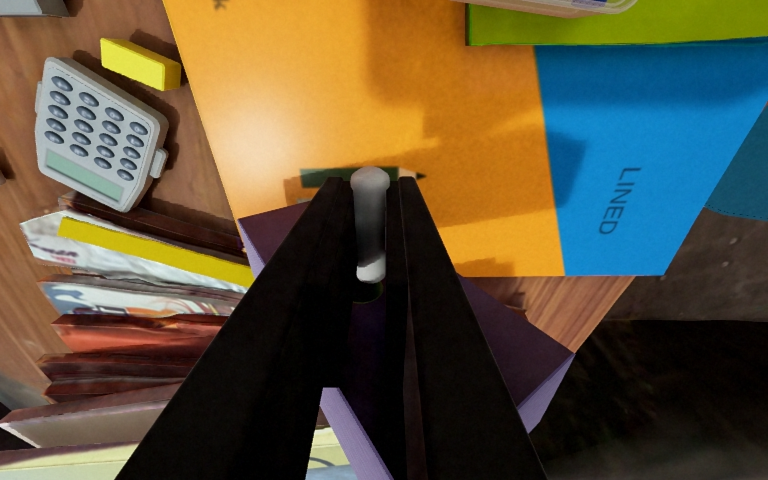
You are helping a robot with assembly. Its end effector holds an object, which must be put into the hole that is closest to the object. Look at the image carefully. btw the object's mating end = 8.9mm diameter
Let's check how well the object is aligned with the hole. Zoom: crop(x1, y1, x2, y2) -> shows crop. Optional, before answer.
crop(300, 180, 450, 330)
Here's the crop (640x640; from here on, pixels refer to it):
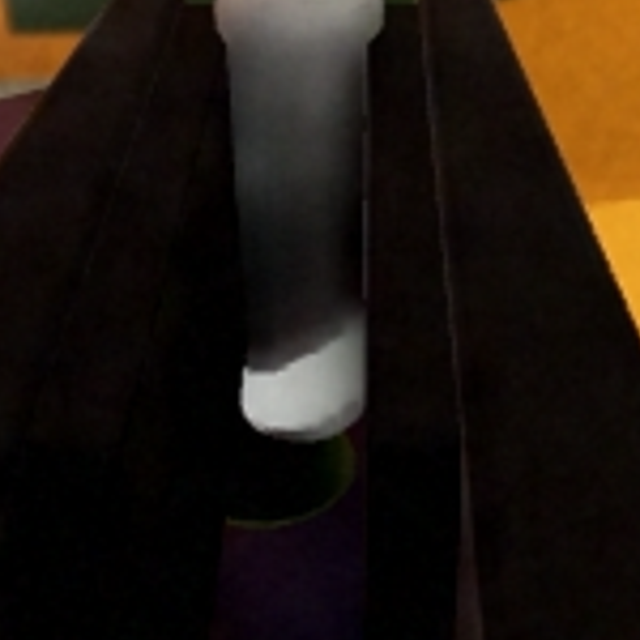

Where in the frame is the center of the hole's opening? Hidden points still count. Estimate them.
(265, 462)

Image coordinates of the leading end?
(303, 415)

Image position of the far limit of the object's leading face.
(301, 376)

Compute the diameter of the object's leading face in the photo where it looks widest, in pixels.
122 px

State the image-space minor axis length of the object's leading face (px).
80 px

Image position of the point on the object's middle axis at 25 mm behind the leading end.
(301, 77)

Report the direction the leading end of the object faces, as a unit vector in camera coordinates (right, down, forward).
[-0.02, 0.84, 0.55]

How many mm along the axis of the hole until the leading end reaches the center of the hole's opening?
3 mm

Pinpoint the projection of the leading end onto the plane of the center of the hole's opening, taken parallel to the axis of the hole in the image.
(304, 447)

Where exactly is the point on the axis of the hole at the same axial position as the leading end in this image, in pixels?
(263, 430)

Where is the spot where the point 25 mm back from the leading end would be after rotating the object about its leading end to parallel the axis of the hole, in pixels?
(295, 73)

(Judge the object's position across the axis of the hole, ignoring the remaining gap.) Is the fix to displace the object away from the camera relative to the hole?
No

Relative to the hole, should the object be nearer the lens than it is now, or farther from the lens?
Nearer

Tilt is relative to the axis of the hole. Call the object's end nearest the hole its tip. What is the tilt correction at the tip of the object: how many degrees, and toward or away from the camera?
2° toward the camera

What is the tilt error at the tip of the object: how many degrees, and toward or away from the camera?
2° away from the camera

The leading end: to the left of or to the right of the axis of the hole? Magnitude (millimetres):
right, 3 mm

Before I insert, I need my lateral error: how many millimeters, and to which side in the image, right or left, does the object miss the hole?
3 mm, right
